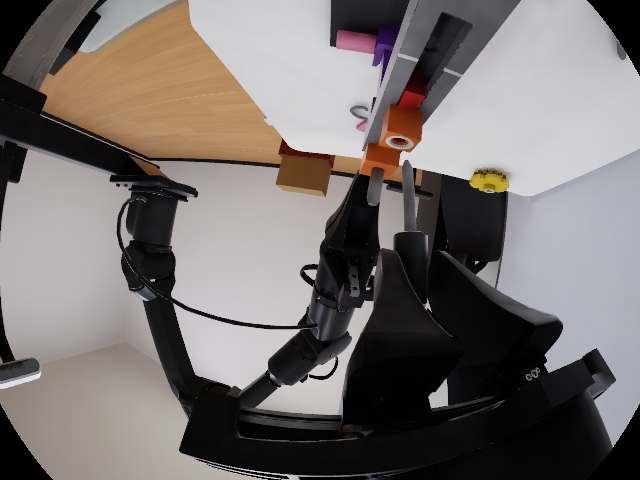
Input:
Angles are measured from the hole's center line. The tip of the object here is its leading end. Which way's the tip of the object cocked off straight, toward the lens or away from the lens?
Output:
Away

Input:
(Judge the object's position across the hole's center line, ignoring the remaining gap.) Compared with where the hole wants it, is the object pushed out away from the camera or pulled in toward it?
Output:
Pushed out

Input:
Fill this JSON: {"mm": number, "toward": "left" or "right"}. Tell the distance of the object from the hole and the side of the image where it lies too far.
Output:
{"mm": 4.7, "toward": "right"}

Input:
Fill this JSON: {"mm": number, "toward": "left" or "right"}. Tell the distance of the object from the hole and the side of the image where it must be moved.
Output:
{"mm": 4.7, "toward": "left"}

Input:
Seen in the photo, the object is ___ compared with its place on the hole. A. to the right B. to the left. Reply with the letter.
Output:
A

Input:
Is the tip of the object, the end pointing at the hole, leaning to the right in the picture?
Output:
No

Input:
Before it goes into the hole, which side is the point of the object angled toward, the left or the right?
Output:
It's angled toward the left.

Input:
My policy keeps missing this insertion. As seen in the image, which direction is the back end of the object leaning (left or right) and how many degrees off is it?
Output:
Right, 10 degrees
